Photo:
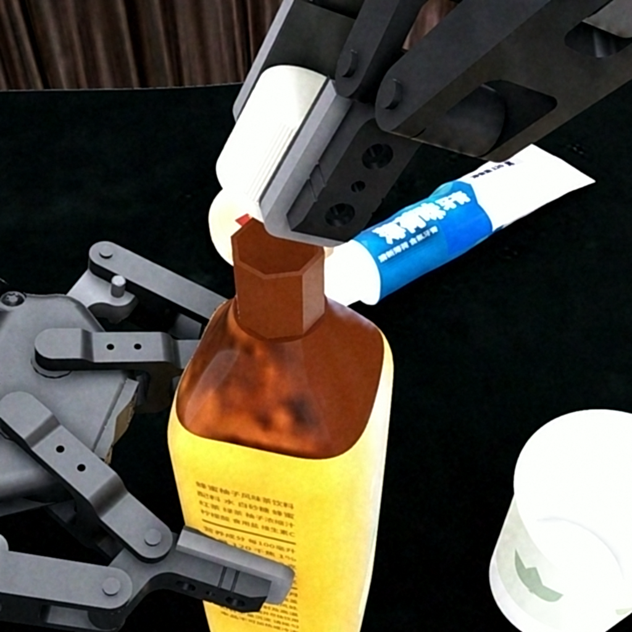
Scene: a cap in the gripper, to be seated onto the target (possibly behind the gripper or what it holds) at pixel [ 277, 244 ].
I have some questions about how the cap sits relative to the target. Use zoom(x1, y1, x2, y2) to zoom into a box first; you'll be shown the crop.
zoom(150, 90, 380, 320)
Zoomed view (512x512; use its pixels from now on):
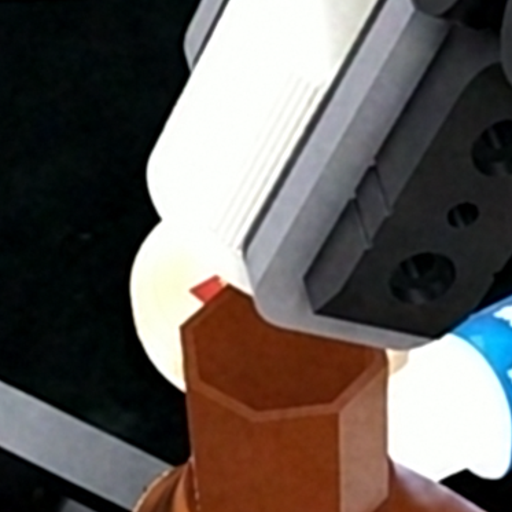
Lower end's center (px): (273, 220)
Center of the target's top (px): (282, 343)
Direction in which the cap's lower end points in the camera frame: [-0.45, 0.65, 0.61]
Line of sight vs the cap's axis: 57.7 degrees
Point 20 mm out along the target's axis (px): (276, 200)
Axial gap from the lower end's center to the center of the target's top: 10.7 mm
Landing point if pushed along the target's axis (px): (277, 294)
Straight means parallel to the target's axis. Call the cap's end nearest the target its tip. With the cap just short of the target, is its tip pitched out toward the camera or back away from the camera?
Out toward the camera
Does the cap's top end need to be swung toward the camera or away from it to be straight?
The top end needs to be swung toward the camera.
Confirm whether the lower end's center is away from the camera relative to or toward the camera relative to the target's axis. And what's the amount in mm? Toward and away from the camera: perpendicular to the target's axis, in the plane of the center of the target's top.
Away, 7.8 mm
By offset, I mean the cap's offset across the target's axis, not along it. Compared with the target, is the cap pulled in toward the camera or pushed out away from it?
Pushed out
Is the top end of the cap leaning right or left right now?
Right
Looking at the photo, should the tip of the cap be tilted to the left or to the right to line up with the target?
To the right.
